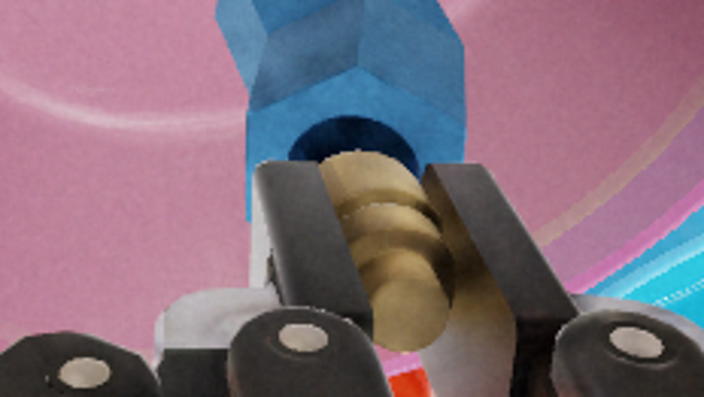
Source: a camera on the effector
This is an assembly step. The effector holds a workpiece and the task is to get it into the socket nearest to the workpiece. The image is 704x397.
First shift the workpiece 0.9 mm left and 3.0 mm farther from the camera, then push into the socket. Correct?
Not yet. Tilt the workpiece's tail end 14 deg left and 6 deg farther from the camera, pivoting on its leading end. Then make that move, and push it straight in.
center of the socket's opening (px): (351, 177)
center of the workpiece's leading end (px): (355, 213)
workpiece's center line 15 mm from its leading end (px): (385, 272)
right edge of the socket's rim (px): (422, 186)
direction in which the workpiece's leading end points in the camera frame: [-0.01, -0.31, 0.95]
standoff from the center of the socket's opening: 14.3 mm
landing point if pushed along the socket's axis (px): (361, 156)
